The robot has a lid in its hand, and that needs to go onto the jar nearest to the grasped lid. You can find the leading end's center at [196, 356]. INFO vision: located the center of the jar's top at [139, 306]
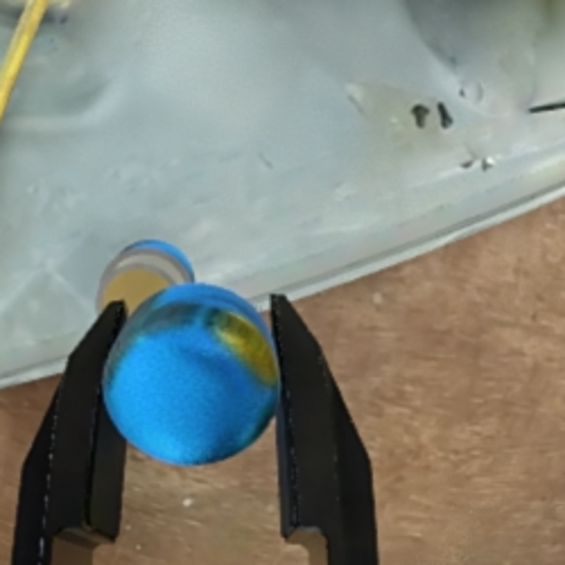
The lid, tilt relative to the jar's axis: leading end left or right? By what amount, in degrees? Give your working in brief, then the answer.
Leading end at [196, 356]
10 mm back along its center line: [193, 376]
If it were straight, that would be at [194, 373]
The difference has a component of 1.4 px left
At about 5.11 px/mm, that's 1.4 / 5.11 = 0.3 mm
Its tail end leans asin(0.3 / 10) = 2° that way, so its leading end points right
=> Right, 2°
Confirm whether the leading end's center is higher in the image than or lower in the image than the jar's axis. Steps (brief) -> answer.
Leading end at [196, 356], jar at [139, 306]
Gap along the axis ≈ 50.5 mm
Pushed straight on, it lands at [200, 301]
Its miss has a component of 6.7 px up in the image
Scale that way ≈ 3.23 px/mm
Offset = 6.7 / 3.23 = 2.1 mm
=> Higher
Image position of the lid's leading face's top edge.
[196, 281]
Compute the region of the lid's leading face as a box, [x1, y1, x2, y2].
[118, 281, 274, 424]
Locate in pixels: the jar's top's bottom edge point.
[139, 349]
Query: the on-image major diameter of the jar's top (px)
90 px
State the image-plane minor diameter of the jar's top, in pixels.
85 px
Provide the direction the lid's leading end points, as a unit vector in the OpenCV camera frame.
[0.12, -0.15, 0.98]
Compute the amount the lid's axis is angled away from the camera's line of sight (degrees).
23°
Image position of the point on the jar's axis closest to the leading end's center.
[110, 363]
